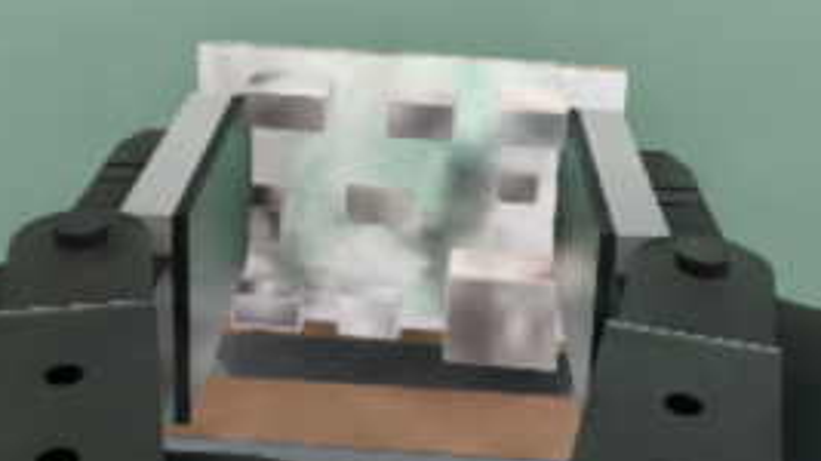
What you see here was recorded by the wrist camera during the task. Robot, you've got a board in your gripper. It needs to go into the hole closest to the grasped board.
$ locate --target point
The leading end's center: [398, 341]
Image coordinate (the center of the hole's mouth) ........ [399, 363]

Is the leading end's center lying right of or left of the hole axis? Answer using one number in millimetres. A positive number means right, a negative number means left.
-0.2

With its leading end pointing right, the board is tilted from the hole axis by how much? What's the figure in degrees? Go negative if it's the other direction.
-0.8

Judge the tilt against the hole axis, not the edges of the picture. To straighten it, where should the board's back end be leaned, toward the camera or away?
It should be leaned away from the camera.

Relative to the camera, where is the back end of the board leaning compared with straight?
Toward the camera

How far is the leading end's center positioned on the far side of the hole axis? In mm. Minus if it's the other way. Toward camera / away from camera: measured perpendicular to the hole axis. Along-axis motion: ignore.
-2.4

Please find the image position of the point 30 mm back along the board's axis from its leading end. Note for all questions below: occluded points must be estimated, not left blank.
[405, 130]

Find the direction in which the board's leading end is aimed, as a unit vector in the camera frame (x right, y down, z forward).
[-0.03, 0.95, 0.32]

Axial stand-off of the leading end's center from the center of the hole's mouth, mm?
4.3 mm

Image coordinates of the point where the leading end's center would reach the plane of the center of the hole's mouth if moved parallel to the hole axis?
[398, 372]
